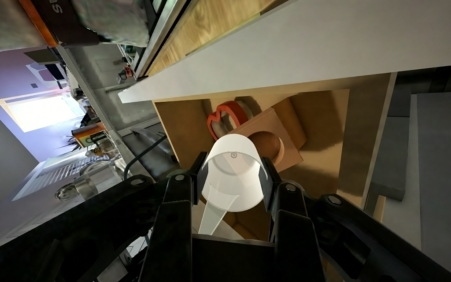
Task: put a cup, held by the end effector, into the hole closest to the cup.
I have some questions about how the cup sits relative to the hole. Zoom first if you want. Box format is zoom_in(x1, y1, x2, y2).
zoom_in(150, 50, 310, 210)
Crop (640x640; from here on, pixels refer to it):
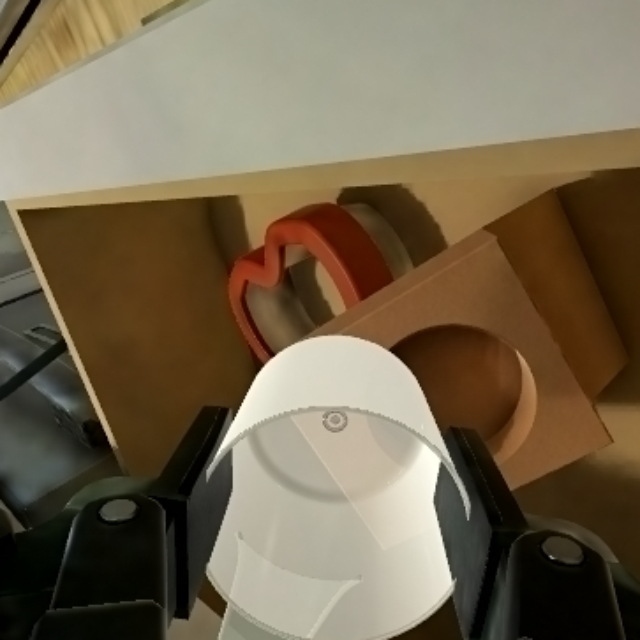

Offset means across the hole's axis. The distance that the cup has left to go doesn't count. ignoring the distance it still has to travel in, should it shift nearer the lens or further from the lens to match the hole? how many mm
further from the lens, 7.6 mm

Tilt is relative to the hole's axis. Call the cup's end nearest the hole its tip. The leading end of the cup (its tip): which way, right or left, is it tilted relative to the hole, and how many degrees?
Left, 3°

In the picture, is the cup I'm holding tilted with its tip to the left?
Yes

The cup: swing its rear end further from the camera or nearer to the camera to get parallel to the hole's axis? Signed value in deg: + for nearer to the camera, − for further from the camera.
1
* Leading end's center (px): [335, 419]
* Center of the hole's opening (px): [449, 405]
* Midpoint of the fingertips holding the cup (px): [333, 454]
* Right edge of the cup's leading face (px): [424, 412]
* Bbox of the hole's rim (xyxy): [365, 324, 536, 479]
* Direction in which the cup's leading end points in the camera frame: [0.07, -0.31, 0.95]
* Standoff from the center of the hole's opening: 23.9 mm
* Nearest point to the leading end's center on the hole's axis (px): [460, 441]
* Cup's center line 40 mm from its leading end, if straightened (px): [319, 506]
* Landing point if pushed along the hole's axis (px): [341, 386]
